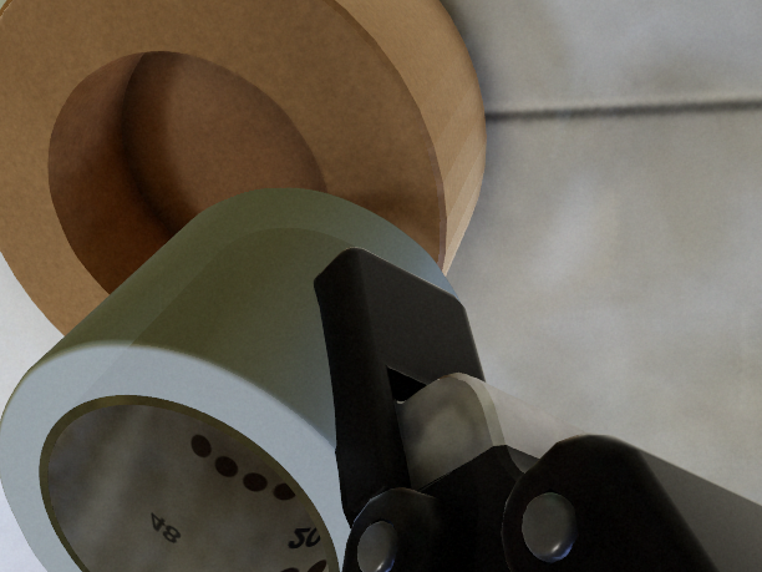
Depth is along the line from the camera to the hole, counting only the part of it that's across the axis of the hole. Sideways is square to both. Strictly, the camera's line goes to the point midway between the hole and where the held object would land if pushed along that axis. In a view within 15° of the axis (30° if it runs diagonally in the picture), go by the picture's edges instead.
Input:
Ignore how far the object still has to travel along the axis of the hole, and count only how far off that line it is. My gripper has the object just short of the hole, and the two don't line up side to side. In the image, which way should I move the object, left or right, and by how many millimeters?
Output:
Left, 32.2 mm
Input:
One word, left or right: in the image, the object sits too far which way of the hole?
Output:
right
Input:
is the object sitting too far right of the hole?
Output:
yes
